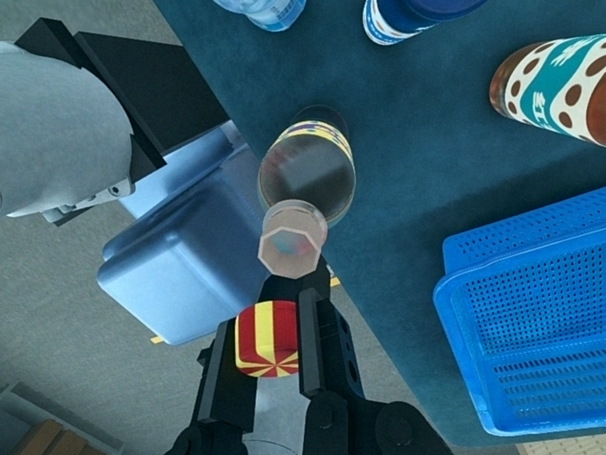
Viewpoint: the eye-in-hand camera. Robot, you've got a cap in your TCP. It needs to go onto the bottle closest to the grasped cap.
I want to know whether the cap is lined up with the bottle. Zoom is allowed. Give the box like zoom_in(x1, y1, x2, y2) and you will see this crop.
zoom_in(170, 170, 380, 380)
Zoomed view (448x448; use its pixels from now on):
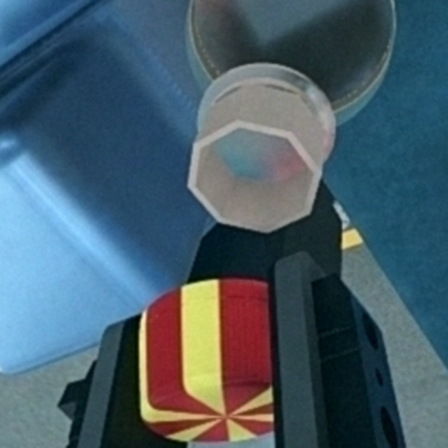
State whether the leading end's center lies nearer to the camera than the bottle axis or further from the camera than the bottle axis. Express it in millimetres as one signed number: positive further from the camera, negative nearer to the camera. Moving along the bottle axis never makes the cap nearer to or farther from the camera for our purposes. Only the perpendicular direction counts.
27.0
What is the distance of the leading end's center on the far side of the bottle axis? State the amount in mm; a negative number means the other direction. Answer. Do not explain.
27.0
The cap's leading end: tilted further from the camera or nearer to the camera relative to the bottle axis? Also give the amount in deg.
11.6 degrees nearer
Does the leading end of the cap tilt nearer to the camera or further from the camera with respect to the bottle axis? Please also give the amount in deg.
11.6 degrees nearer
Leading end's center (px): (223, 320)
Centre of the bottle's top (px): (253, 179)
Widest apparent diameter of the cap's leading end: 161 px
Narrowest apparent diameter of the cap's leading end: 77 px
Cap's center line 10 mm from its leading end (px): (224, 371)
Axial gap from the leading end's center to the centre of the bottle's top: 10.9 mm
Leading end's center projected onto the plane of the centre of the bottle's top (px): (232, 279)
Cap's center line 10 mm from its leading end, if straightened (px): (212, 364)
